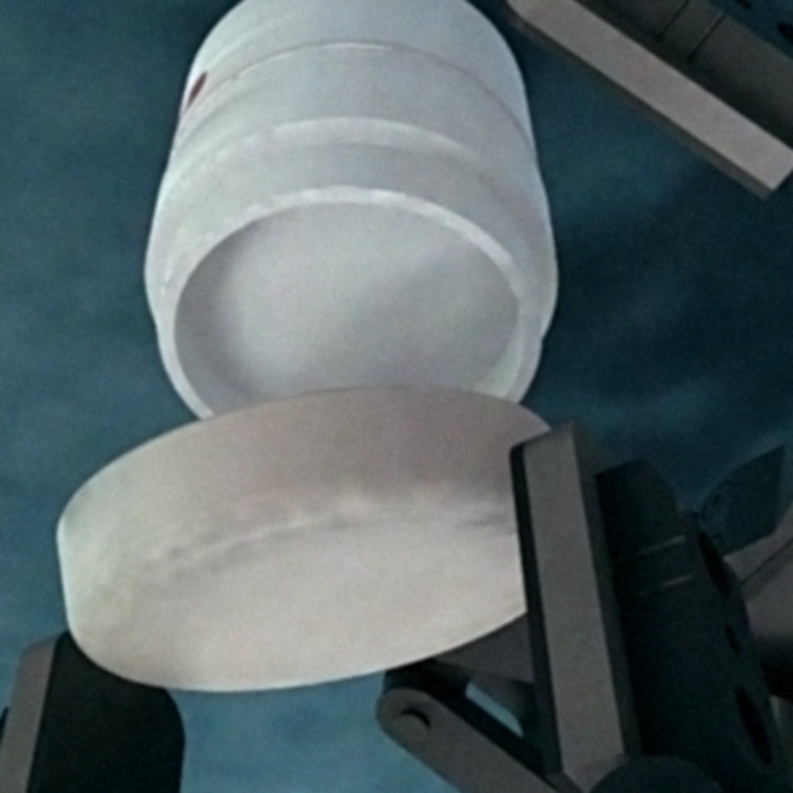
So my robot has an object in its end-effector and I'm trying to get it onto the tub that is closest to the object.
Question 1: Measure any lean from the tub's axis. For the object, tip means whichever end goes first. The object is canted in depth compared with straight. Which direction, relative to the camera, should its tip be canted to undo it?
Away from the camera

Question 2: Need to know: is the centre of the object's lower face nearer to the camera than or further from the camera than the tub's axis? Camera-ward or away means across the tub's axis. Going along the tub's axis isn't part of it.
Further

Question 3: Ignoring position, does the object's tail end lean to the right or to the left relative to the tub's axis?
Right

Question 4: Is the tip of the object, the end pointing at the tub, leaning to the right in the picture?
No
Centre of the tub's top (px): (347, 342)
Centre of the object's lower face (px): (310, 502)
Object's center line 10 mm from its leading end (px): (326, 591)
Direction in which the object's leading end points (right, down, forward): [-0.16, -0.81, 0.57]
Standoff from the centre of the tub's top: 16 mm
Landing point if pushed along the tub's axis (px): (315, 399)
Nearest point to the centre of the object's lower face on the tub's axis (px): (344, 444)
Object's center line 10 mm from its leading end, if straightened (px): (306, 575)
